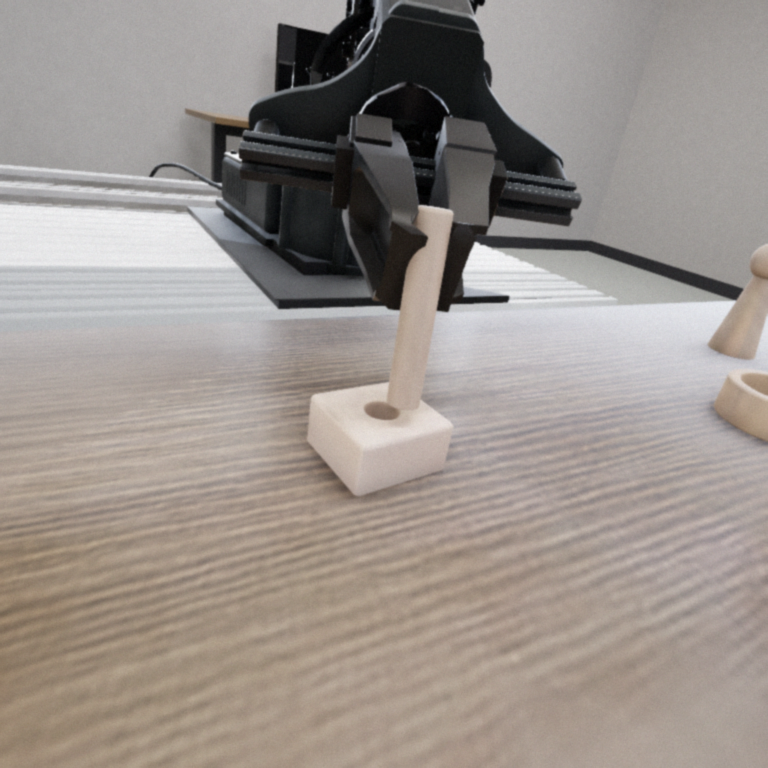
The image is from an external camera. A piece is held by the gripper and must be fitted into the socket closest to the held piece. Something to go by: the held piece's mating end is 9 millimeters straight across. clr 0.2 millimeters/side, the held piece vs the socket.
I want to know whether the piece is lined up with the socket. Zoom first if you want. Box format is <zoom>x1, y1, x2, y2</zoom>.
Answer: <zoom>290, 270, 500, 480</zoom>
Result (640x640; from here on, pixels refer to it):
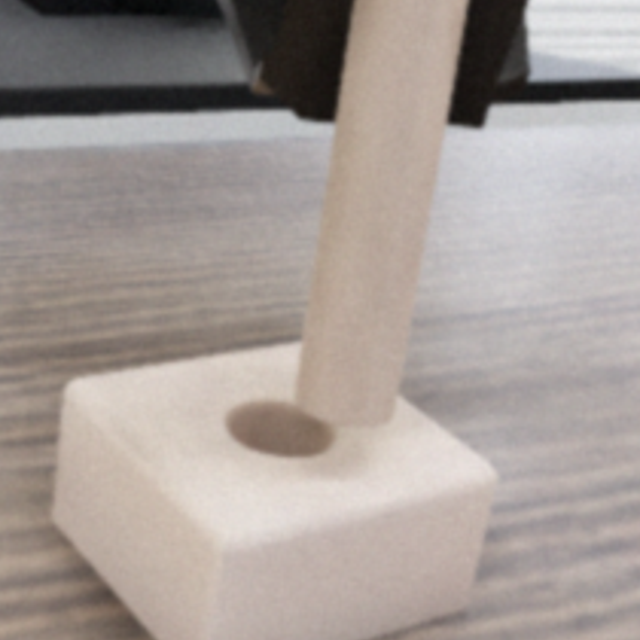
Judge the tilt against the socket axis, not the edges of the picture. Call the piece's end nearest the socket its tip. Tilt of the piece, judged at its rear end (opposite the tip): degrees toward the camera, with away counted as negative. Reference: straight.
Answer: -5°
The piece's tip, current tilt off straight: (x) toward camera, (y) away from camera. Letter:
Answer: x
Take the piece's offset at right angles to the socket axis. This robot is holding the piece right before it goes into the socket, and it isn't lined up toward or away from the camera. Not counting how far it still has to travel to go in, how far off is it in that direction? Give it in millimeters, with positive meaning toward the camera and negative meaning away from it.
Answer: +3.2 mm
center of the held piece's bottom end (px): [343, 406]
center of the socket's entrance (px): [281, 424]
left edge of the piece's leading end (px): [293, 397]
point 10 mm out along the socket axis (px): [297, 326]
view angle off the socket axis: 61°
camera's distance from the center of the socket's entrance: 14.4 cm
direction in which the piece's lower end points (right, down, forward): [-0.15, 0.92, 0.36]
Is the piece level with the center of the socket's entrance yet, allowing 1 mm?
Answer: no
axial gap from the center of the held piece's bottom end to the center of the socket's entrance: 4.6 mm
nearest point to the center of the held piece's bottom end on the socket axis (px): [288, 380]
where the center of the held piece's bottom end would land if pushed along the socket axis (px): [335, 451]
